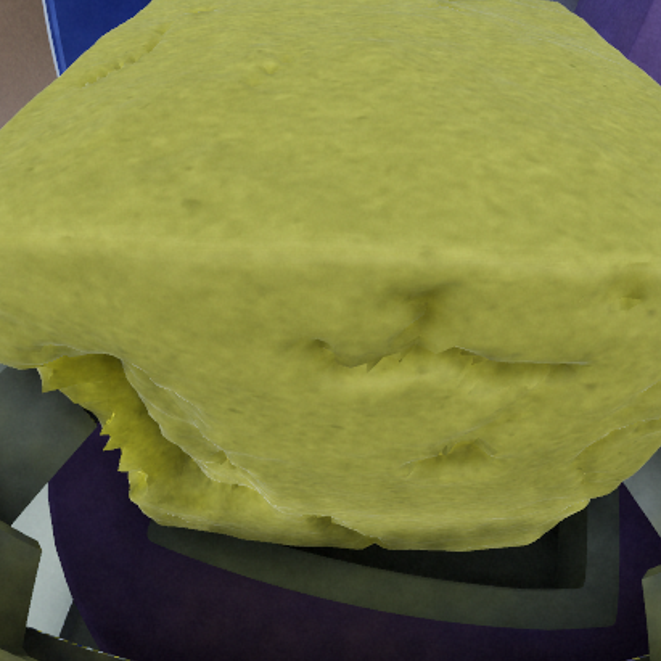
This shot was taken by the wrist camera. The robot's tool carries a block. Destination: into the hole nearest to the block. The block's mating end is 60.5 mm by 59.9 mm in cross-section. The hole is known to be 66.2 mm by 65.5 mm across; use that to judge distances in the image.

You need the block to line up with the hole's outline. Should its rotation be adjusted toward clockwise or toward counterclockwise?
It should be adjusted toward clockwise.
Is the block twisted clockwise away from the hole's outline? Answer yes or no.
No
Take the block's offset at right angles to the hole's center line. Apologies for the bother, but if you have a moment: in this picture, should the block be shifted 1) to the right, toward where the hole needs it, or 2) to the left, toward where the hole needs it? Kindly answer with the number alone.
1
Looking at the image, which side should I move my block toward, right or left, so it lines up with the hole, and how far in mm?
Right, 13.0 mm
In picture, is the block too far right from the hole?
No
